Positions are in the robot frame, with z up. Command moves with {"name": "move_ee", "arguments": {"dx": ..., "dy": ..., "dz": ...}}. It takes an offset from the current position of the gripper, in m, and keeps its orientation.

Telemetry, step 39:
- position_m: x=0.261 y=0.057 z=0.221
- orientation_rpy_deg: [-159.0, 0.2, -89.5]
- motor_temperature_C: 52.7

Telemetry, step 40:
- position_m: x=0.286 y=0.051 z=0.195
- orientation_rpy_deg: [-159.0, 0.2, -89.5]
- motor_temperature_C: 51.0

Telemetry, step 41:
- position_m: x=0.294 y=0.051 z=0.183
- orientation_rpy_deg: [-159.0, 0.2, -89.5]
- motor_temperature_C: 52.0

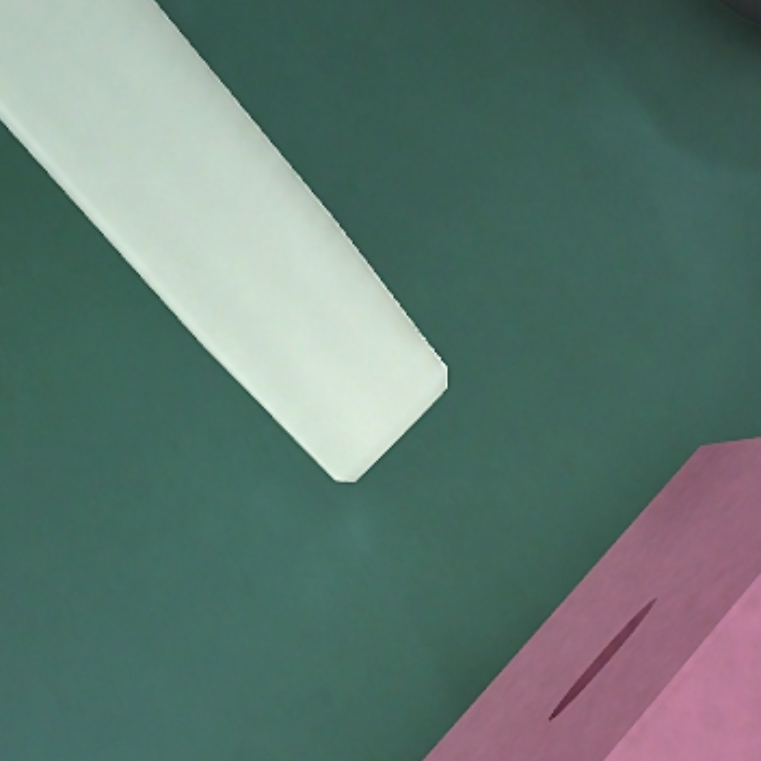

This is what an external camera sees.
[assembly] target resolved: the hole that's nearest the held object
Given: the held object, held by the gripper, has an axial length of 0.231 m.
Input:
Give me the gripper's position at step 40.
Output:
x=0.286 y=0.051 z=0.195
